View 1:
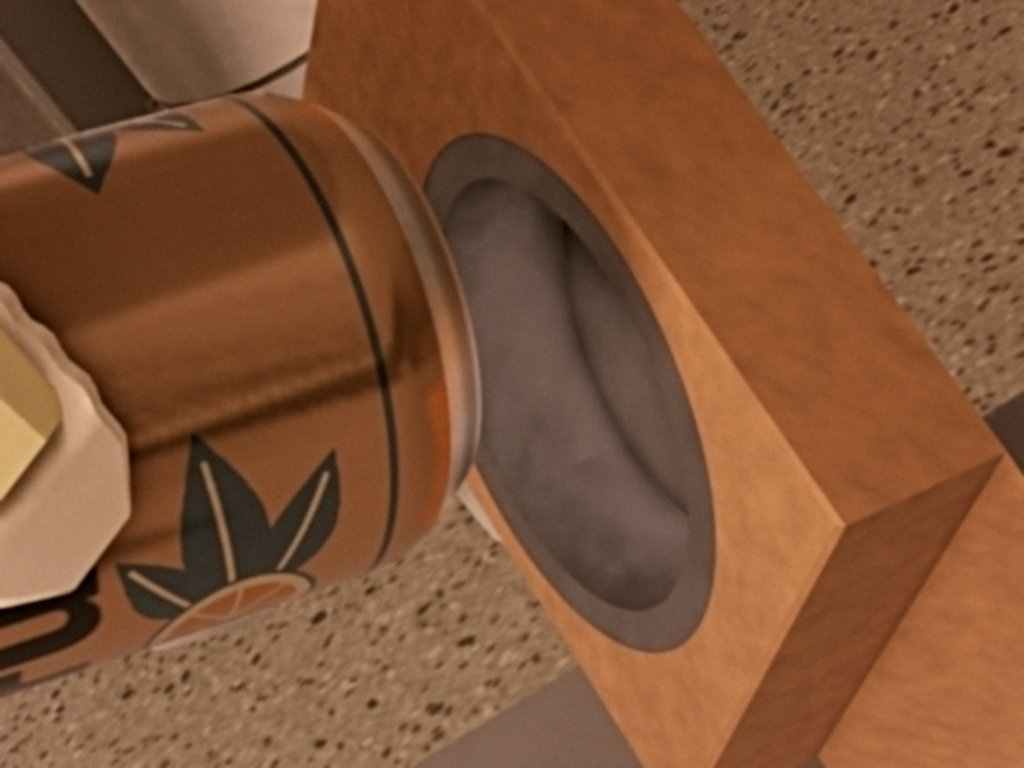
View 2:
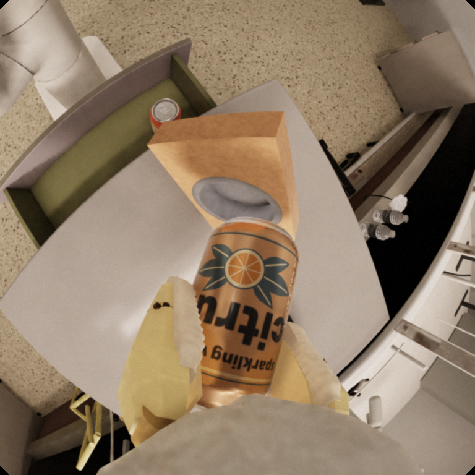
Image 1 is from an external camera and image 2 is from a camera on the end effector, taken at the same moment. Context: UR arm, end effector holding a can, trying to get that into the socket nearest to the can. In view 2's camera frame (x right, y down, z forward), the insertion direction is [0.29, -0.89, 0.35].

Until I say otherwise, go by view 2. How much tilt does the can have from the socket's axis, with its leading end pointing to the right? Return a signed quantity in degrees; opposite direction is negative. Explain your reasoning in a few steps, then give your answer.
Leading end at (257, 236)
50 mm back along its center line: (239, 303)
If it were straight, that would be at (237, 303)
The difference has a component of 1.5 px to the right
At about 1.51 px/mm, that's 1.5 / 1.51 = 1.0 mm
Its back end leans asin(1.0 / 50) = 1° that way, so its leading end points to the left
Answer: -1

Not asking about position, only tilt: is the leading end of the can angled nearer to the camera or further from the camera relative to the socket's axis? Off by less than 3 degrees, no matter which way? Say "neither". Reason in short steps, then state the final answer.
If it were straight, the can would be seen about 68° from end-on
It's seen about 64° from end-on
Its back end leans 68 - 64 = 4° nearer to the camera, so its leading end points further from the camera
Answer: further

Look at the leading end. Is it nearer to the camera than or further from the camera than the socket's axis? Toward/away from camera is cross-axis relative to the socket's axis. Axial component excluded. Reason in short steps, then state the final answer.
View 2: leading end at (257, 236), socket at (235, 206)
View 1: leading end at (389, 308), socket at (556, 396)
Let g be the gap along the axis, d the offset away from view 2's camera, and s the offset to the right in view 2
s ≈ 23.3 mm
In view 2 it looks 15.1 mm out along the axis: 0.89 g + 0.46 d - 0.03 s = 15.1
In view 1 it looks -19.5 mm across the axis (down is positive): 1.0 d - 0.03 s = -19.5
Solving: g = 27.5 mm, d = -18.8 mm
Answer: nearer

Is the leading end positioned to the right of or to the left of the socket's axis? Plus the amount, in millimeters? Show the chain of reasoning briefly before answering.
Leading end at (257, 236), socket at (235, 206)
Gap along the axis ≈ 27.7 mm
Pushed straight in, it lands at (266, 204)
Its miss has a component of 28.8 px to the right
Scale that way ≈ 1.23 px/mm
Offset = 28.8 / 1.23 = 23.4 mm
Answer: 23.4 mm right
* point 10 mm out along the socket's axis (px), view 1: (498, 421)
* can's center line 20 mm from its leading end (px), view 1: (252, 348)
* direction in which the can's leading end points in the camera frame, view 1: [0.87, -0.28, 0.41]
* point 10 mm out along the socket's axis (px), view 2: (232, 216)
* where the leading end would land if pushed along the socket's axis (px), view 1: (564, 239)
